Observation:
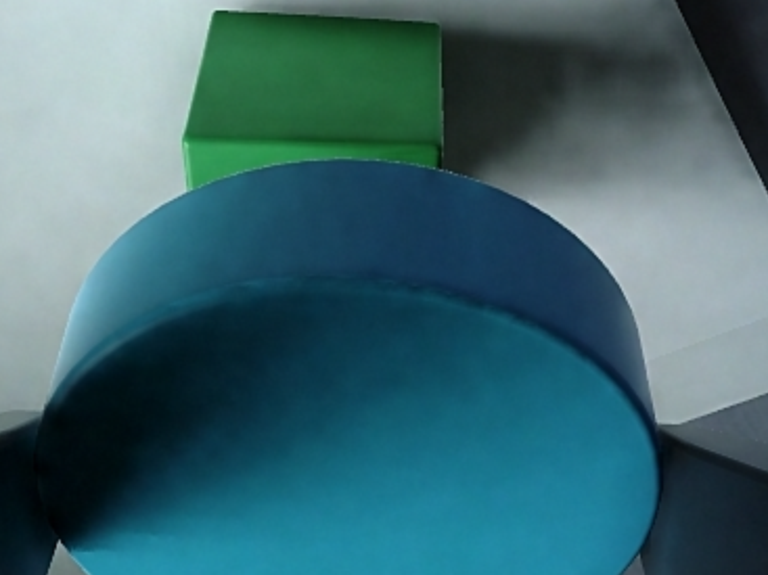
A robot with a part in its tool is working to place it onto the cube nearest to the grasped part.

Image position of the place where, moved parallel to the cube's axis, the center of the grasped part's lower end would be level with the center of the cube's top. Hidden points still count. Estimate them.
(363,206)
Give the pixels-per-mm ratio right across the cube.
9.2
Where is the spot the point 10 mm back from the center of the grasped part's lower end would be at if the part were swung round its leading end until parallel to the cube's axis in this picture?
(349,467)
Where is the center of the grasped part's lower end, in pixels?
(353,381)
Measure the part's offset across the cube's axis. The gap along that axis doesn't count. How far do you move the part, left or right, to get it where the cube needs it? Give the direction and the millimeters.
5.0 mm left
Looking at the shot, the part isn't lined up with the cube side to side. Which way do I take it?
Left
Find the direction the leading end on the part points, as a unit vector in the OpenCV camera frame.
[0.02, -0.69, 0.72]
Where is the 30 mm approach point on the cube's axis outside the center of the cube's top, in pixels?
(292,458)
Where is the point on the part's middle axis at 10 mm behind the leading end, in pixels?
(350,468)
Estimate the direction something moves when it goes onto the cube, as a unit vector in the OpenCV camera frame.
[0.03, -0.68, 0.73]
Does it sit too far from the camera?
No.
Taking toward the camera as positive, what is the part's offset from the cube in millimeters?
5.7 mm
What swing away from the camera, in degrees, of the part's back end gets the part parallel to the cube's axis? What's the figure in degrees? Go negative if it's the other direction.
-0.4
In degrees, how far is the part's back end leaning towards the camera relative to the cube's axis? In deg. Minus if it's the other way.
-0.4
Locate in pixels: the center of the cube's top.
(313,243)
